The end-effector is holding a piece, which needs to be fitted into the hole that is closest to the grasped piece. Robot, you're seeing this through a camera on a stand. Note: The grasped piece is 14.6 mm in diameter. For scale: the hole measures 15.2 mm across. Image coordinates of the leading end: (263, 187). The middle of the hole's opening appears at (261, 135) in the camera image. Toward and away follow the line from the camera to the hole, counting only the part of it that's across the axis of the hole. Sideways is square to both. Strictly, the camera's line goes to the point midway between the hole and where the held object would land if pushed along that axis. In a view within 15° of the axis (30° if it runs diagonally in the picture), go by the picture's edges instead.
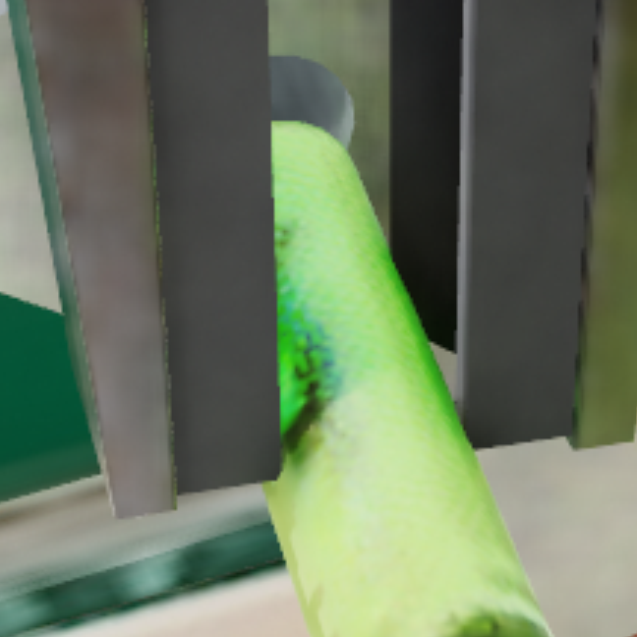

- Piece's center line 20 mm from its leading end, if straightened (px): (330, 348)
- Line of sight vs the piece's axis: 42°
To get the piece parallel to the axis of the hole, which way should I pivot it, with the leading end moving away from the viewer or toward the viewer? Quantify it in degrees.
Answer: 2° away
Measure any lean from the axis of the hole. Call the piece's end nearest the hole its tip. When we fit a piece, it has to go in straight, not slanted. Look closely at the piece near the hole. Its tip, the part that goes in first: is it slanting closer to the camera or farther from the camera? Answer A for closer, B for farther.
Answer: A
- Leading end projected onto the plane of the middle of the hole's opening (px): (258, 175)
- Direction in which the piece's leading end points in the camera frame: [-0.14, -0.68, 0.72]
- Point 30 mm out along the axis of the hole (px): (367, 382)
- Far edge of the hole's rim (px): (289, 202)
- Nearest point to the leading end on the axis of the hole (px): (266, 147)
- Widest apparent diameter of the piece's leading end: 183 px
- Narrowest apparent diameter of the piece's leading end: 133 px
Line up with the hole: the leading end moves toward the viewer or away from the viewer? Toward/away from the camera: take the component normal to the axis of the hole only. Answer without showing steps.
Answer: Toward
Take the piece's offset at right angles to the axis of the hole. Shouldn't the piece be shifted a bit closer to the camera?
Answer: Yes
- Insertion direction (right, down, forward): [-0.15, -0.64, 0.75]
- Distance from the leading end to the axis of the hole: 4 mm
